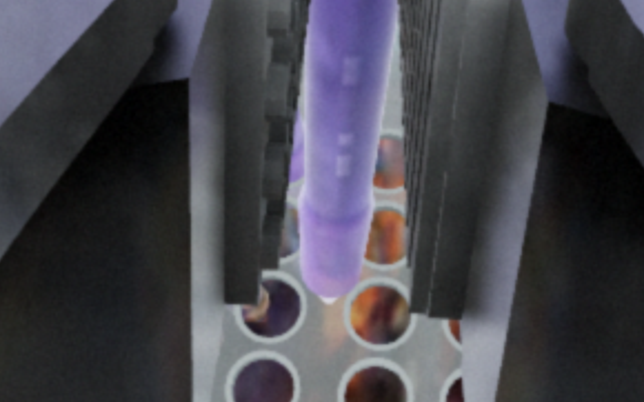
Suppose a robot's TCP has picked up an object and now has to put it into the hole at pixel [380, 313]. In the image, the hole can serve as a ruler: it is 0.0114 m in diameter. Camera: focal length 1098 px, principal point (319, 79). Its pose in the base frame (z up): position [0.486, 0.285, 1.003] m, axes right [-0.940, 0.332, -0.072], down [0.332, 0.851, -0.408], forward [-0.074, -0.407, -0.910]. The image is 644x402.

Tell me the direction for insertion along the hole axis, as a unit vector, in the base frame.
[0.00, 0.00, -1.00]

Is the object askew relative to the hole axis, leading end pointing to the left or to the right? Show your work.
Leading end at (328, 300)
50 mm back along its center line: (337, 184)
If it were straight, that would be at (305, 220)
The difference has a component of 32.1 px to the right
At about 6.99 px/mm, that's 32.1 / 6.99 = 4.6 mm
Its back end leans asin(4.6 / 50) = 5° that way, so its leading end points to the left
Answer: Left

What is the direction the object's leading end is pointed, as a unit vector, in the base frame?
[0.12, 0.07, -0.99]

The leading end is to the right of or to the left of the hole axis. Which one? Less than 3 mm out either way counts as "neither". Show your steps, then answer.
Leading end at (328, 300), hole at (380, 313)
Gap along the axis ≈ 4.3 mm
Pushed straight in, it lands at (329, 305)
Its miss has a component of 50.0 px to the left
Scale that way ≈ 5.37 px/mm
Offset = 50.0 / 5.37 = 9.3 mm
Answer: Left

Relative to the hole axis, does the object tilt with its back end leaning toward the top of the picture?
Yes

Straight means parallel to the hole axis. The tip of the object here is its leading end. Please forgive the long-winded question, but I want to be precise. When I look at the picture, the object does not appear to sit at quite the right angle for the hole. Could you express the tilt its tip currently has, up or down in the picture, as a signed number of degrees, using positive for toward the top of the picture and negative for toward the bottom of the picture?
-6°

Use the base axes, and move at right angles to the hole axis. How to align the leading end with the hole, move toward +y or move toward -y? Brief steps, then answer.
Move to the right ≈ 9.3 mm, along [-0.94, 0.33, 0.00]
Move toward the bottom of the picture ≈ 1.6 mm, along [0.33, 0.94, 0.00]
y: 9.3 × 0.33 + 1.6 × 0.94 = 4.6 mm
Answer: +y

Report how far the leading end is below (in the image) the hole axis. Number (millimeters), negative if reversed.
-1.6

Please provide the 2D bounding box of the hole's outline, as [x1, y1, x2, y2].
[348, 282, 411, 344]

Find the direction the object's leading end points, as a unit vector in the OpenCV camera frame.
[-0.02, 0.51, 0.86]

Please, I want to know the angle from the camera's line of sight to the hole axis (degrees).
12 degrees

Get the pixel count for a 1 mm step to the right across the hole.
5.4
